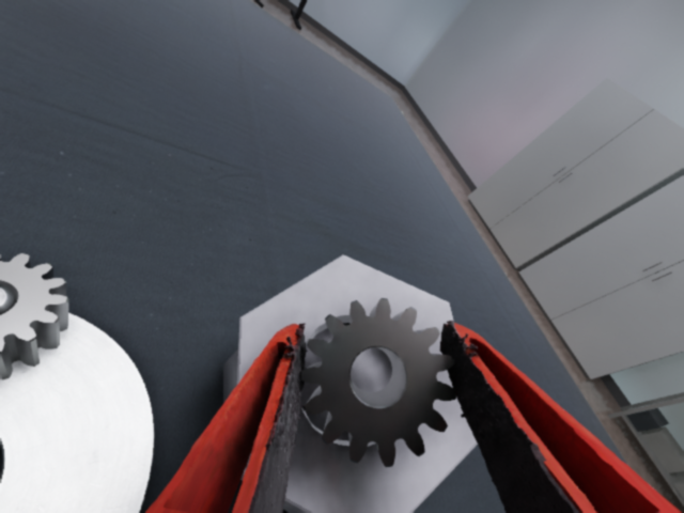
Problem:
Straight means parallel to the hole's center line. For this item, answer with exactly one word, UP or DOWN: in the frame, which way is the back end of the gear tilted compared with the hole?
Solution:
DOWN
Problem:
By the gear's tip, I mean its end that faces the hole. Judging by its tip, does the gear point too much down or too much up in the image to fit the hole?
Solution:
up
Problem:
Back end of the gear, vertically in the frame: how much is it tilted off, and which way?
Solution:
8.9°, down
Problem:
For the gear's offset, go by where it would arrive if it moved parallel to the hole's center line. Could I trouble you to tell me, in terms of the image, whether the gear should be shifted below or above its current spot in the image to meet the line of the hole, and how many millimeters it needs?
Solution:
Below, 1.6 mm
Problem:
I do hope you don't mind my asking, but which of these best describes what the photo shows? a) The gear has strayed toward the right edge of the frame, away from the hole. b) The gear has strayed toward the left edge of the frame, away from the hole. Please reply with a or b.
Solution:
a
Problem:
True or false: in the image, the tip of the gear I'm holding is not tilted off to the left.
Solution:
True
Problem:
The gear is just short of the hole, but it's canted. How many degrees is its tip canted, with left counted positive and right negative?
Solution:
-6.1°
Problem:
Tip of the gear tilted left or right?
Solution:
Right
